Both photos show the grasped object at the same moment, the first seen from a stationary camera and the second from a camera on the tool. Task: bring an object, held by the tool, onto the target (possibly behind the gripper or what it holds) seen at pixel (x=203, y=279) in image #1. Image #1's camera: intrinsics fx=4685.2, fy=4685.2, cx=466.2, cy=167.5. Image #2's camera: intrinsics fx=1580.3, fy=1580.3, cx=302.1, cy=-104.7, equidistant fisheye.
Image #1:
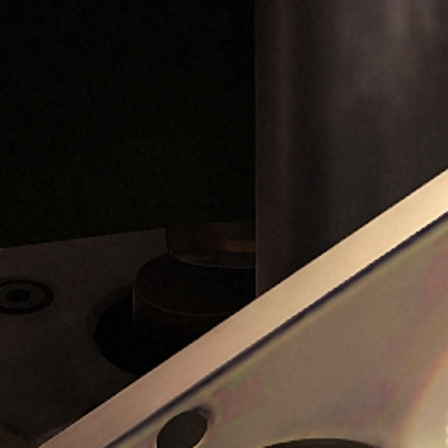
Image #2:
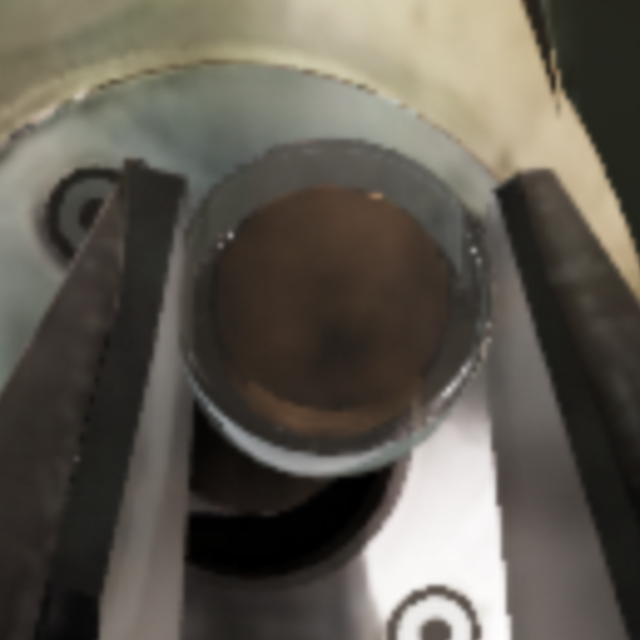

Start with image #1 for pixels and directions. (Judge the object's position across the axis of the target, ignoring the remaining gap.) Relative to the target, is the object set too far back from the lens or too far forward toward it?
Too far forward toward the lens, 1 mm.

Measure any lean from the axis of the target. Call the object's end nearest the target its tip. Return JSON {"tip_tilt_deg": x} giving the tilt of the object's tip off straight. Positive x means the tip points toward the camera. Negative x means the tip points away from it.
{"tip_tilt_deg": 16}

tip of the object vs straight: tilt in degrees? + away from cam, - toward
-16°

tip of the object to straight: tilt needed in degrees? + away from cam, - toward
+16°

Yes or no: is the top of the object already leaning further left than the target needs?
yes

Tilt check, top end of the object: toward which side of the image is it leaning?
Left

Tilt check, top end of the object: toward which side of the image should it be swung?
Right

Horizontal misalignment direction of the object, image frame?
right
